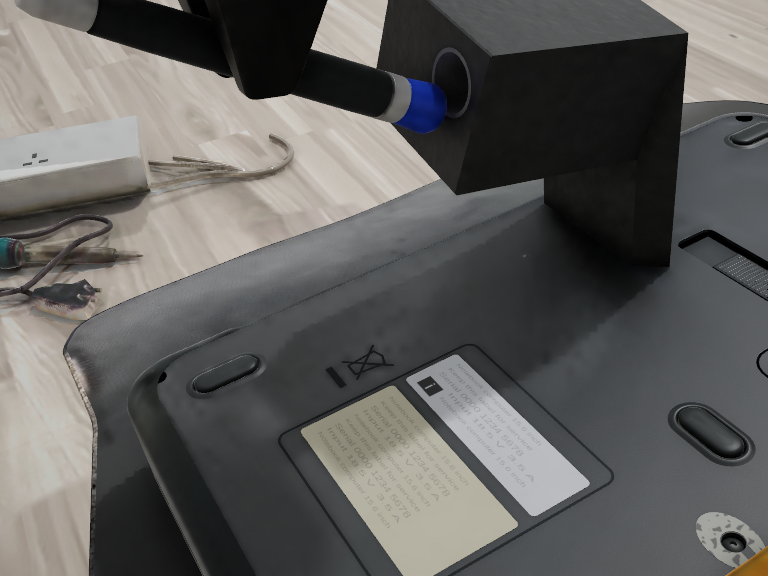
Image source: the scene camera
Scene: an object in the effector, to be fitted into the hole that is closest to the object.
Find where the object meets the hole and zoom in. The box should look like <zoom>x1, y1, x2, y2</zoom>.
<zoom>280, 0, 560, 280</zoom>
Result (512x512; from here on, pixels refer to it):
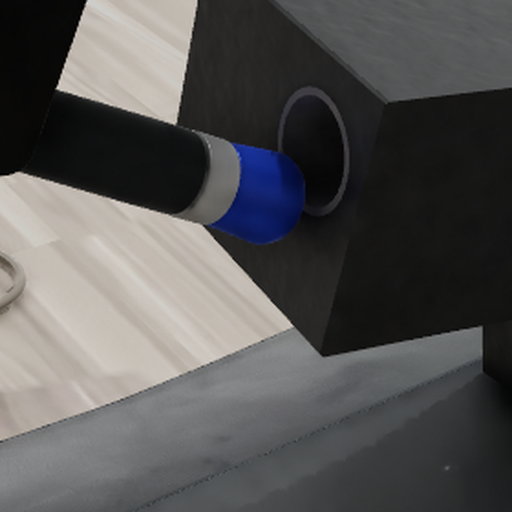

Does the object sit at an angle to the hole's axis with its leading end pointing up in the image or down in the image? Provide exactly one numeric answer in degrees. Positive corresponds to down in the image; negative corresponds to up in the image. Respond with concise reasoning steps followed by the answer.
Leading end at (280, 202)
30 mm back along its center line: (92, 146)
If it were straight, that would be at (71, 232)
The difference has a component of 82.1 px up in the image
At about 8.58 px/mm, that's 82.1 / 8.58 = 9.6 mm
Its rear end leans asin(9.6 / 30) = 19° that way, so its leading end points down in the image
Answer: +19

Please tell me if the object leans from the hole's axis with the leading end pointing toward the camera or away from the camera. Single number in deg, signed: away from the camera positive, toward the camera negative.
+10

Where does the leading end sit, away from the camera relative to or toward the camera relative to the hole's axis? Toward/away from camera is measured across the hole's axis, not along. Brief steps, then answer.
Leading end at (280, 202), hole at (312, 152)
Gap along the axis ≈ 2.7 mm
Pushed straight in, it lands at (298, 199)
Its miss has a component of 19.6 px away from the camera
Scale that way ≈ 4.29 px/mm
Offset = 19.6 / 4.29 = 4.6 mm
Answer: away

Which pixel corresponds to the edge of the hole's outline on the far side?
(282, 156)

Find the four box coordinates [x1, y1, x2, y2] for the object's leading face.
[252, 158, 311, 245]

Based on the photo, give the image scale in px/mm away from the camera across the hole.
4.4

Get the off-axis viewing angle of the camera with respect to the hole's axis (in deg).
57 degrees

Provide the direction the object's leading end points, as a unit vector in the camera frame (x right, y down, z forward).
[0.77, 0.10, 0.63]

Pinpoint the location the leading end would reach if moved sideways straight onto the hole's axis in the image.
(294, 154)
